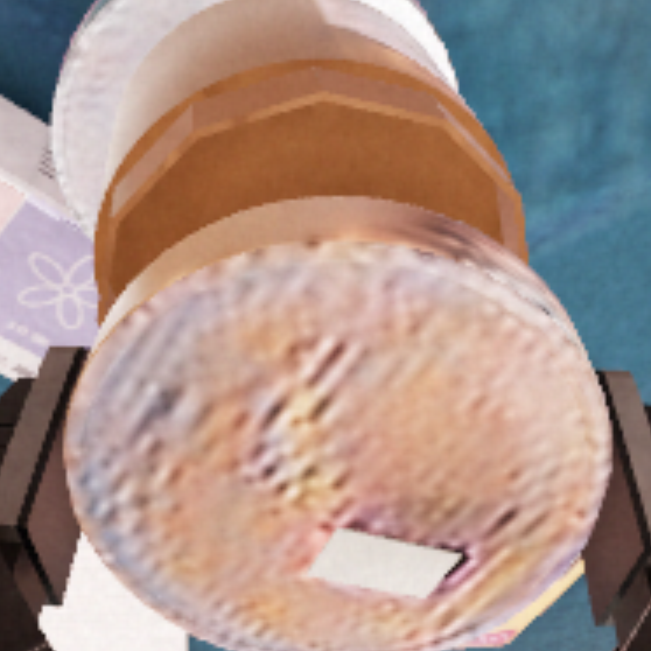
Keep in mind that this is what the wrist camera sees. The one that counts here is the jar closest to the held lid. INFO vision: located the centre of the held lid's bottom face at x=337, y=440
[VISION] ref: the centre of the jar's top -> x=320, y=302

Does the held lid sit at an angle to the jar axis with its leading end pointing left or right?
Right

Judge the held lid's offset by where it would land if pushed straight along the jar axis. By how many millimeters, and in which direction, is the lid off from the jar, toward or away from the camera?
12.3 mm away from the camera

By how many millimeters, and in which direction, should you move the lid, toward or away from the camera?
12.3 mm toward the camera

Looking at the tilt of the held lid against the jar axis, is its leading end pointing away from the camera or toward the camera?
Away

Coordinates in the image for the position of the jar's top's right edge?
x=534, y=258

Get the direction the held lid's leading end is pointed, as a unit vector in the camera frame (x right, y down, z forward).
[0.01, -0.56, 0.83]

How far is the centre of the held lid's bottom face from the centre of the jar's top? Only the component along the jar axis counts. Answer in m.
0.0207 m

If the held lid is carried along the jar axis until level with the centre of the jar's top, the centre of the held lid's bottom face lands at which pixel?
x=320, y=358
